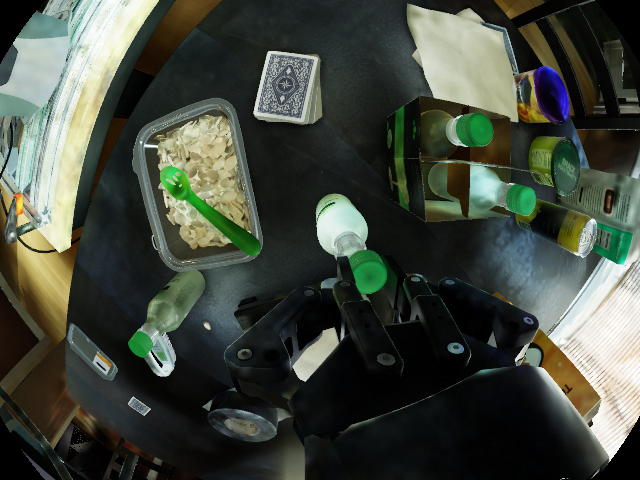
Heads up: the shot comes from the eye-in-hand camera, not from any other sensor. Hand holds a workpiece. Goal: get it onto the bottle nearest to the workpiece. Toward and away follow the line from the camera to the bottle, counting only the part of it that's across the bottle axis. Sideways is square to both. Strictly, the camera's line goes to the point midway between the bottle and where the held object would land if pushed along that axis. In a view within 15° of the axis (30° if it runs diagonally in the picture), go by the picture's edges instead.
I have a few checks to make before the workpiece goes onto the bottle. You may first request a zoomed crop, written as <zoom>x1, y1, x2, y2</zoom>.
<zoom>300, 220, 400, 320</zoom>
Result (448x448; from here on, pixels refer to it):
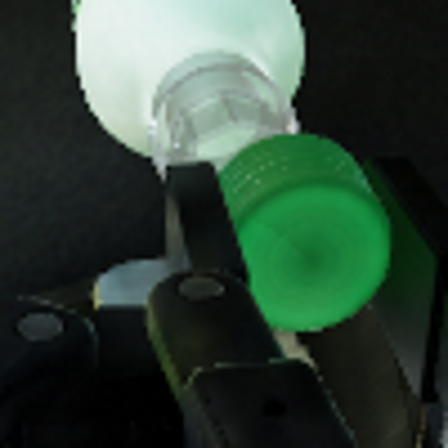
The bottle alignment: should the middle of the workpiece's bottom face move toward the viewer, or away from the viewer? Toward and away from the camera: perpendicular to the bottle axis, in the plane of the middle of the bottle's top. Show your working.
Leading end at [285, 205], bottle at [240, 179]
Gap along the axis ≈ 4.1 mm
Pushed straight on, it lands at [280, 194]
Its miss has a component of 29.6 px away from the viewer
Scale that way ≈ 5.75 px/mm
Offset = 29.6 / 5.75 = 5.1 mm
=> Toward
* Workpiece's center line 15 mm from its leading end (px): [305, 250]
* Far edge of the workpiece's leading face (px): [311, 269]
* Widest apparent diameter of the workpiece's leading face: 162 px
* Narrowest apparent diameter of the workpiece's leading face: 142 px
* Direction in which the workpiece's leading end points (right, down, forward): [-0.04, -0.33, 0.94]
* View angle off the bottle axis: 25 deg
